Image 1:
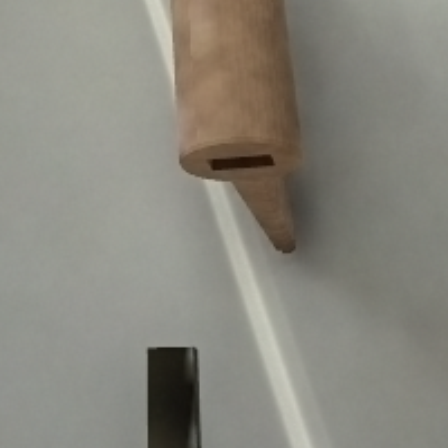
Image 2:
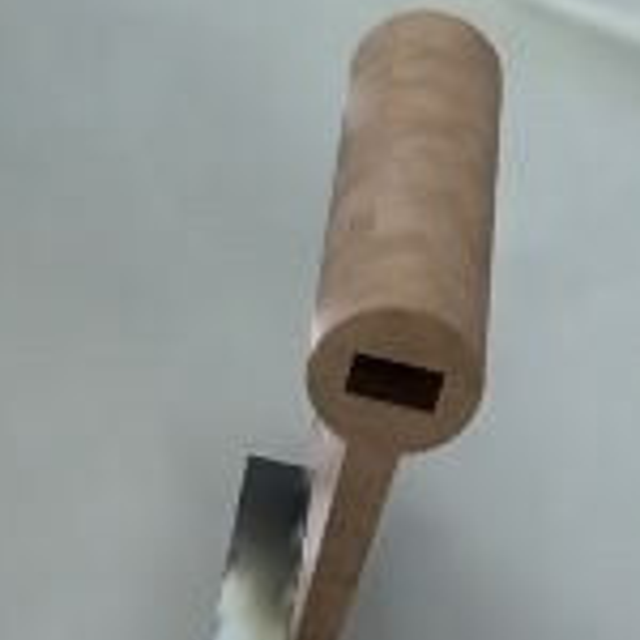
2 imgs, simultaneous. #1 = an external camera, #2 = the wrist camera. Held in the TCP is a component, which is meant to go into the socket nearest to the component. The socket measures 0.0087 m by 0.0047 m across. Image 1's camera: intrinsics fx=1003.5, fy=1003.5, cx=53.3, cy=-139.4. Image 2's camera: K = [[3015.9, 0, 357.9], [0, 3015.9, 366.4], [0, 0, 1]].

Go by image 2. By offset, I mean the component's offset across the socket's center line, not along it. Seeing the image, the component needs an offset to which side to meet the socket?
The right
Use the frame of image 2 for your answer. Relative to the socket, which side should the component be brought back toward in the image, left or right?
Right
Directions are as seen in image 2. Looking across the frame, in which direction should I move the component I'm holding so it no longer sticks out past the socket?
To the right.
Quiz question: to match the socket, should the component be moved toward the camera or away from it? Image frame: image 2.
Away from it
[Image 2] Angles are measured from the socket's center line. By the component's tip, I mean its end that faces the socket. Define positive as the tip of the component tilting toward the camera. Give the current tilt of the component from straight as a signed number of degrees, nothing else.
-2
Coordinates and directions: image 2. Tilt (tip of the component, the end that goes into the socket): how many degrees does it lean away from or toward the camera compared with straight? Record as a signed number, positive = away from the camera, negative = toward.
2°
